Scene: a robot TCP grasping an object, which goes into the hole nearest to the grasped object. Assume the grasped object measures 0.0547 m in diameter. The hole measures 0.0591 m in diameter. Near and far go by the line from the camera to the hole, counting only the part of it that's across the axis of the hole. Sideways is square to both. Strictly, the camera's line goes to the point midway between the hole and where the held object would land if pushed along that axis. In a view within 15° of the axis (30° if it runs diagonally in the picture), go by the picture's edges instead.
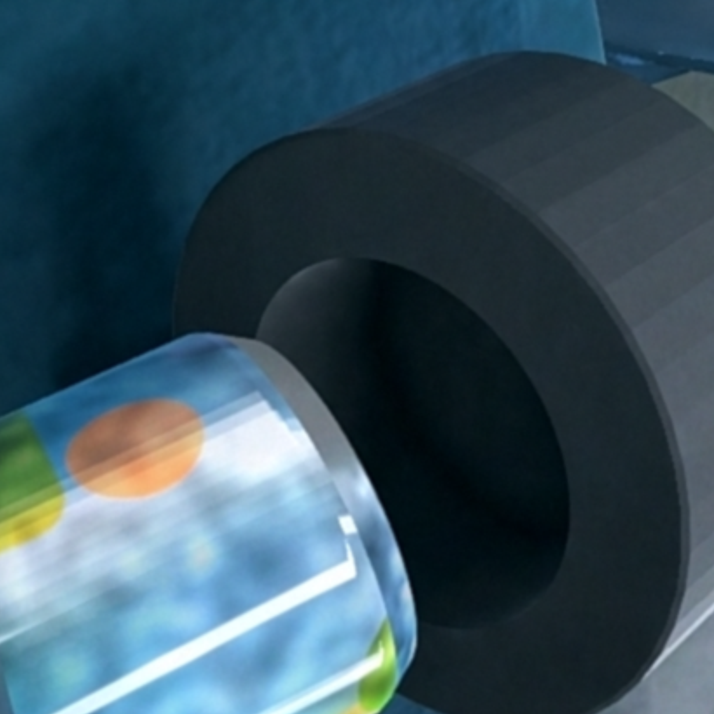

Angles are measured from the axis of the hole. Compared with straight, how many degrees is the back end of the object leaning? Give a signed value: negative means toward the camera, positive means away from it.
+22°
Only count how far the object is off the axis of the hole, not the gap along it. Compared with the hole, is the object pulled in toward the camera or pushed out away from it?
Pulled in
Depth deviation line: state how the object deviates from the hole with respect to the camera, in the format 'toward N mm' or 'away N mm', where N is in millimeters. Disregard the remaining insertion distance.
toward 8 mm
